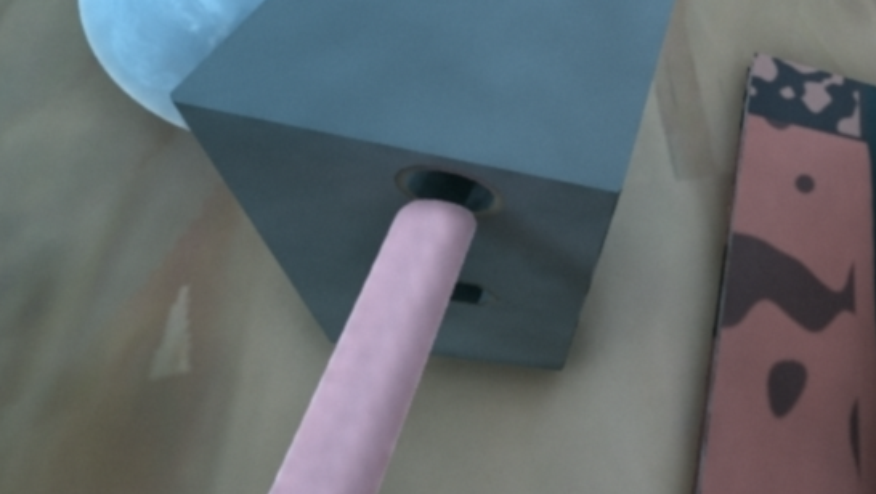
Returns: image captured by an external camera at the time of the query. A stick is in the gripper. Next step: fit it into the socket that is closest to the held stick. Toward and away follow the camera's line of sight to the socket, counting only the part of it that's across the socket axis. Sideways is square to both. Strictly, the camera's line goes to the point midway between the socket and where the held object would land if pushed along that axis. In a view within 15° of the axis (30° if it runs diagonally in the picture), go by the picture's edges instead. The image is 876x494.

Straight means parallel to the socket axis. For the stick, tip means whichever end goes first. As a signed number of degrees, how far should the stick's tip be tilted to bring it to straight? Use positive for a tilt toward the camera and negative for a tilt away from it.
-10°
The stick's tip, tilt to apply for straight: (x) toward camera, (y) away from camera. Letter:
y
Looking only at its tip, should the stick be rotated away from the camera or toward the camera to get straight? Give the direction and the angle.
Away from the camera, 10°
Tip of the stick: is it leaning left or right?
Left.
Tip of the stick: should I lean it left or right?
Right.
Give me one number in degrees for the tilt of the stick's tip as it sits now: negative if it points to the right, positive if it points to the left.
+4°
